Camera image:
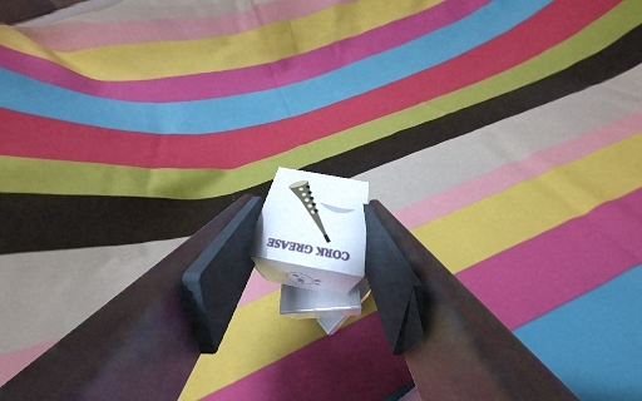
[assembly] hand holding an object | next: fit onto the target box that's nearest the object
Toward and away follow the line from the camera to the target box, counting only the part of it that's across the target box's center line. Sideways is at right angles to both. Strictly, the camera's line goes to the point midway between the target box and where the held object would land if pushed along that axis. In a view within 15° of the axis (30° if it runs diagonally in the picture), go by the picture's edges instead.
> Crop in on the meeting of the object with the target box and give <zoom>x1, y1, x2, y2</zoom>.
<zoom>210, 160, 390, 340</zoom>
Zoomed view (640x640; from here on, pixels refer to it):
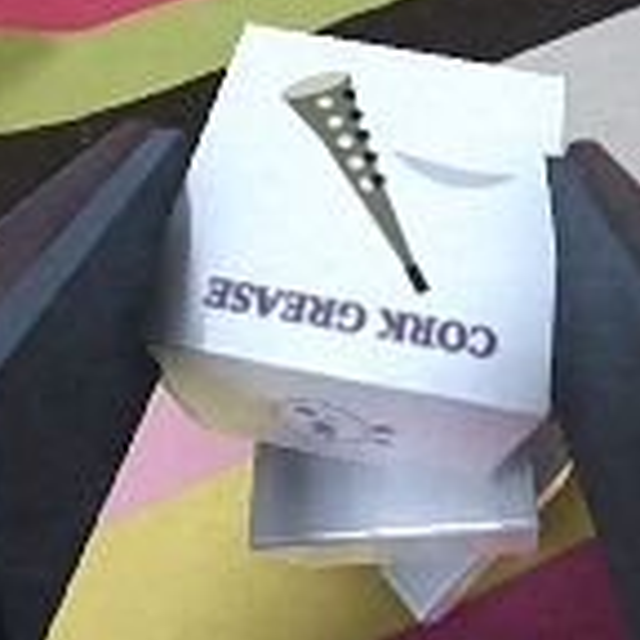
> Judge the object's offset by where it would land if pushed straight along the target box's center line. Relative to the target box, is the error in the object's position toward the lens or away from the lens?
Away from the lens
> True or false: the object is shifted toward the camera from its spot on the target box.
False
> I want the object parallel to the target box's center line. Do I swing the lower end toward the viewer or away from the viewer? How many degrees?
5° toward
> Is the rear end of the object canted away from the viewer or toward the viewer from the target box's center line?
Toward
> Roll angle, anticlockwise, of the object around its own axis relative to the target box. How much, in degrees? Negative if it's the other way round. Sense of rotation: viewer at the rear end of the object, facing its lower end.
-13
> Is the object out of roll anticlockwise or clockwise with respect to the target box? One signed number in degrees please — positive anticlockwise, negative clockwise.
-13
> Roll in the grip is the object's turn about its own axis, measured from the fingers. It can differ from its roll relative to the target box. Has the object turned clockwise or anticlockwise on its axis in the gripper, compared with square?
Clockwise
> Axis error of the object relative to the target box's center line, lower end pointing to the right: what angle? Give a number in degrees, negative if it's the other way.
-10
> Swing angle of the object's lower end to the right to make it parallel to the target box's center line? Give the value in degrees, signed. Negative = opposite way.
+10
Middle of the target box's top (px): [384, 369]
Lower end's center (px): [365, 320]
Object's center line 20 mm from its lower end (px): [368, 263]
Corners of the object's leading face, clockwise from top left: [274, 187], [503, 229], [479, 487], [196, 430]
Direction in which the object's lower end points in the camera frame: [-0.06, 0.57, 0.82]
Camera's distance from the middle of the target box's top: 10.9 cm
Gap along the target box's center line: 4.3 mm
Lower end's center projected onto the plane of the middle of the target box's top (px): [369, 330]
